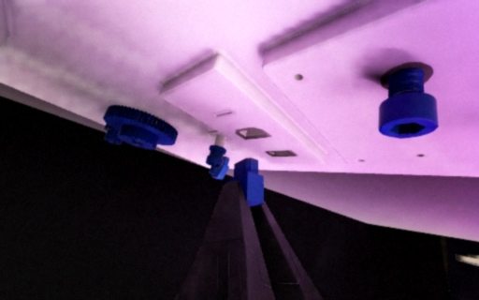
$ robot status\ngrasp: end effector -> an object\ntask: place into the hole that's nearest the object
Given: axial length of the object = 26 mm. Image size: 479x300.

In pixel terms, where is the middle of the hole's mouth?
[251, 133]

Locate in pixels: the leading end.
[245, 162]

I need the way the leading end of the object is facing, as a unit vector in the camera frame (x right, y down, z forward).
[0.04, -0.89, 0.45]

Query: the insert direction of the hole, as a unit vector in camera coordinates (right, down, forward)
[0.23, -0.93, 0.29]

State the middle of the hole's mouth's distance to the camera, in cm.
13.3 cm

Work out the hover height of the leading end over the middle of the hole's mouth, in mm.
19 mm

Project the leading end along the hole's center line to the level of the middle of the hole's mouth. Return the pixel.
[251, 134]

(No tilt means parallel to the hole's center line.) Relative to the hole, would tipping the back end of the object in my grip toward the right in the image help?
No

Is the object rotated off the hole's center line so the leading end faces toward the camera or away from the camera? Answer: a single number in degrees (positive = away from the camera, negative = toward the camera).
+10

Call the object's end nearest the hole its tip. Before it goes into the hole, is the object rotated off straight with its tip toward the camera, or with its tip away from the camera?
It's rotated with its tip away from the camera.

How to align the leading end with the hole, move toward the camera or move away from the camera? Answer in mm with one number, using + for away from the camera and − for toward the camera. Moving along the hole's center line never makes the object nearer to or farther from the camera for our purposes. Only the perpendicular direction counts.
-2

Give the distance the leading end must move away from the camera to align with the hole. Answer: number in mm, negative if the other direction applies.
-2

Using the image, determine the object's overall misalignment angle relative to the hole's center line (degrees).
14°
